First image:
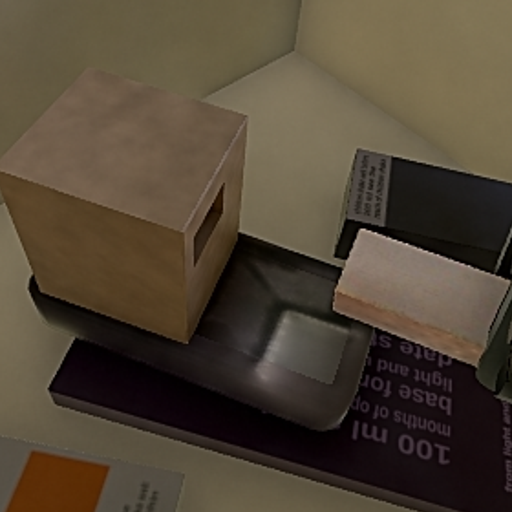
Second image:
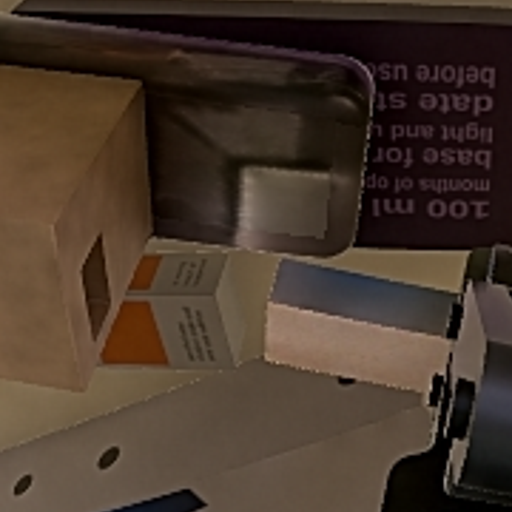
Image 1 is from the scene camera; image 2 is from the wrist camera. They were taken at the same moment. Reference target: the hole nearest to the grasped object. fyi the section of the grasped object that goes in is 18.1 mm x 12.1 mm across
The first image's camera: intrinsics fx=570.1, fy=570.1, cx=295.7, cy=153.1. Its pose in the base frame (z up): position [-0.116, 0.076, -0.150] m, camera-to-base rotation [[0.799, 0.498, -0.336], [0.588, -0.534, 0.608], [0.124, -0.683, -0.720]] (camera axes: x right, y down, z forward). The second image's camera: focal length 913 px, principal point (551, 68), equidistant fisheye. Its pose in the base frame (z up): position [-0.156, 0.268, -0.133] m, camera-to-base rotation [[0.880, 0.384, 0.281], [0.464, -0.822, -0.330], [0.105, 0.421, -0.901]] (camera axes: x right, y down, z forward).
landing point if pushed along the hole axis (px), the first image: (209, 223)
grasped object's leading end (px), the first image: (346, 268)
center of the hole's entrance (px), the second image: (96, 288)
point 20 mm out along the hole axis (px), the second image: (193, 300)

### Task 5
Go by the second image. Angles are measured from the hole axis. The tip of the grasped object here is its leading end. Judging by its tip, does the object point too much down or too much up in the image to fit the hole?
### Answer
up

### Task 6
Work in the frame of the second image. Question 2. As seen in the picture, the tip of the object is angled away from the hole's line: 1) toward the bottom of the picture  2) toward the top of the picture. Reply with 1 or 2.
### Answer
2

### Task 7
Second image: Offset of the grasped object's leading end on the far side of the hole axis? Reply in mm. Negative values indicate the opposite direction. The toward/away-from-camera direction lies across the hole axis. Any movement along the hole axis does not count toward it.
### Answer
-0.3

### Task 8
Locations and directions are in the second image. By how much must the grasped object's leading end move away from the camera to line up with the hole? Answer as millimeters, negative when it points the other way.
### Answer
0.3
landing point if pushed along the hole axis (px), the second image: (96, 287)
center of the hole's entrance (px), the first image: (209, 224)
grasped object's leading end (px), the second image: (272, 309)
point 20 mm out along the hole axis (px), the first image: (285, 249)

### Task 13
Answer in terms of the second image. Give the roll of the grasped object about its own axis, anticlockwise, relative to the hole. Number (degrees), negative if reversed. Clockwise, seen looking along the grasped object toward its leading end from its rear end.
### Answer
9
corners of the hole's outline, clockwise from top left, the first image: (224, 181), (222, 212), (193, 268), (193, 238)
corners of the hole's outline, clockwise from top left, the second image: (100, 230), (111, 304), (93, 345), (80, 269)

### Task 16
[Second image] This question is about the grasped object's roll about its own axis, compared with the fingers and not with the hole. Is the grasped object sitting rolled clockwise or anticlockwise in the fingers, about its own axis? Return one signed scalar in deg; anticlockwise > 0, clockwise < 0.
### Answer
11
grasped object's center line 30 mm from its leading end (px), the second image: (425, 340)
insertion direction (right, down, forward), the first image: [-0.95, -0.30, 0.12]
